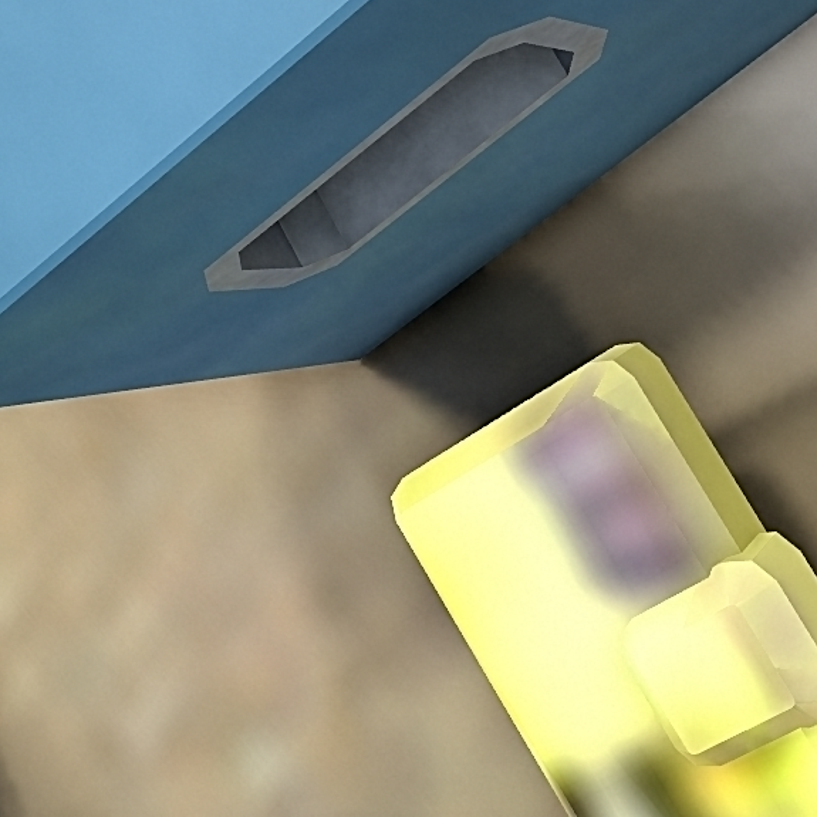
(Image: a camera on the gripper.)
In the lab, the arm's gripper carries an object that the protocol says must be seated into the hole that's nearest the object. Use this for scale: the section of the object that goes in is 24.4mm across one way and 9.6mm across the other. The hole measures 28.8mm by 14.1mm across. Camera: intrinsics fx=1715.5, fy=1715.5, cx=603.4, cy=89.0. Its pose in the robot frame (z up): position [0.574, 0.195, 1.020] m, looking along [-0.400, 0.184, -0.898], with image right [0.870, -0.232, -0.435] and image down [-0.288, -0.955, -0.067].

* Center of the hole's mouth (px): [406, 162]
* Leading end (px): [508, 412]
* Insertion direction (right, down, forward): [-0.50, -0.81, 0.30]
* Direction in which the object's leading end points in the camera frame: [-0.53, -0.84, 0.12]
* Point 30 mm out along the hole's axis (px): [609, 520]
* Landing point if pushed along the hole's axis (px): [400, 218]
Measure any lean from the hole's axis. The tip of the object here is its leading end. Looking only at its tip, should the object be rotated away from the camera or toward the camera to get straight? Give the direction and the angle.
Away from the camera, 11°
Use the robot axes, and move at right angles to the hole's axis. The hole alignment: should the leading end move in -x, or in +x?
+x
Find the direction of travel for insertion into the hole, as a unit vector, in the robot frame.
[-0.32, 0.95, 0.00]
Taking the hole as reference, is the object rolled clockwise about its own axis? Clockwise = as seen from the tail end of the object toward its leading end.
No
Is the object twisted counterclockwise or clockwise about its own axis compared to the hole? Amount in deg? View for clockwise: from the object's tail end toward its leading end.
Counterclockwise, 3°
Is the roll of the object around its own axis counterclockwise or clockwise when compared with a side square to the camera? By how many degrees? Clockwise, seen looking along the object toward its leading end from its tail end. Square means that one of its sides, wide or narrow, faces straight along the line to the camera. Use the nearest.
Counterclockwise, 31°
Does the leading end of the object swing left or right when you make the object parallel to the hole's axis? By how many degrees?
Right, 2°
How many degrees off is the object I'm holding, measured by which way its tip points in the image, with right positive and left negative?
-2°
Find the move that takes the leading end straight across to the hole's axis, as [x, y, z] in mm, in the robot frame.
[7.1, 2.4, 9.0]
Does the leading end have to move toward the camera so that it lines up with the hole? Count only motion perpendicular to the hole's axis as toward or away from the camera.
Yes
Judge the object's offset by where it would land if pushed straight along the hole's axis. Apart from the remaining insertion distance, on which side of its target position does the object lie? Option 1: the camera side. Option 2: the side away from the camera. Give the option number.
2
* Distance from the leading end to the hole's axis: 11.7 mm
